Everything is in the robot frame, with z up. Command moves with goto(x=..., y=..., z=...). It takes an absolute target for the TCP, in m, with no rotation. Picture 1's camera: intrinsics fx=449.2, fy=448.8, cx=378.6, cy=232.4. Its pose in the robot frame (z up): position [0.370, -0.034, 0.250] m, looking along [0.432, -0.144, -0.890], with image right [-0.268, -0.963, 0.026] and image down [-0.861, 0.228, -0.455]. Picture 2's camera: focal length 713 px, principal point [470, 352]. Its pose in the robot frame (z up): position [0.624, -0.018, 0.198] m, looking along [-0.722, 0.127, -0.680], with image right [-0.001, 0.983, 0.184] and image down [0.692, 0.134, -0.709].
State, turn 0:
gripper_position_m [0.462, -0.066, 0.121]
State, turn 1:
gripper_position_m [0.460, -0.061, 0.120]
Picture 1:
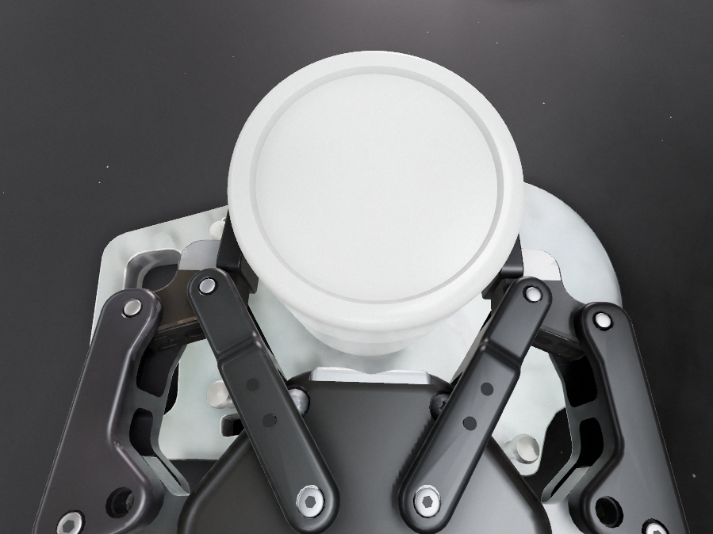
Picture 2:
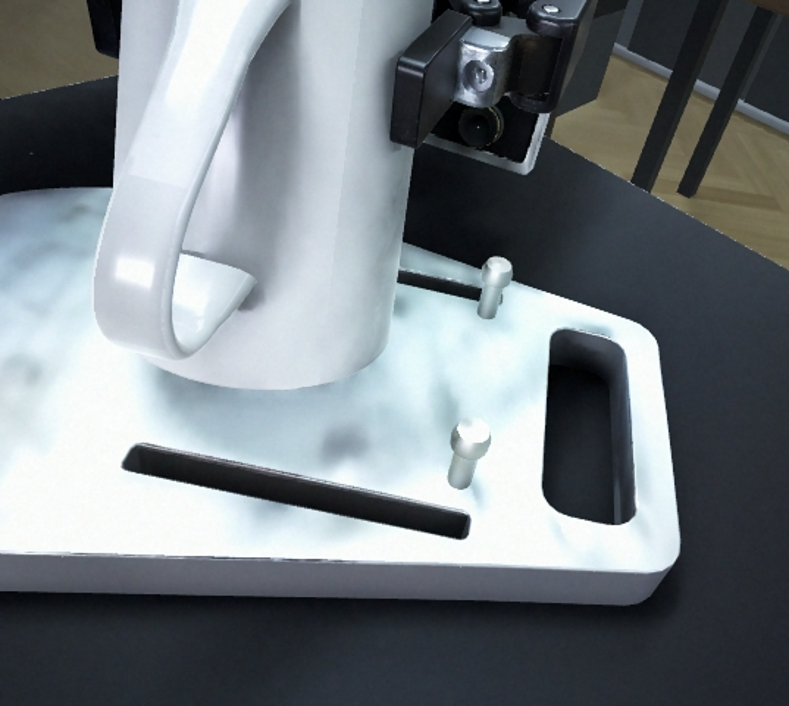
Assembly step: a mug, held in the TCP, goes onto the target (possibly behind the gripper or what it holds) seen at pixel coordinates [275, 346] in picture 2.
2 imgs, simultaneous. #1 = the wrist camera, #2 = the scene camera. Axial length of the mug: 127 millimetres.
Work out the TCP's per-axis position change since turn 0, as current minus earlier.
[-0.002, 0.005, -0.001]
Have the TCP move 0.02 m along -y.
goto(x=0.460, y=-0.081, z=0.120)
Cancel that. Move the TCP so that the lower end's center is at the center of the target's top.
goto(x=0.453, y=-0.057, z=0.099)
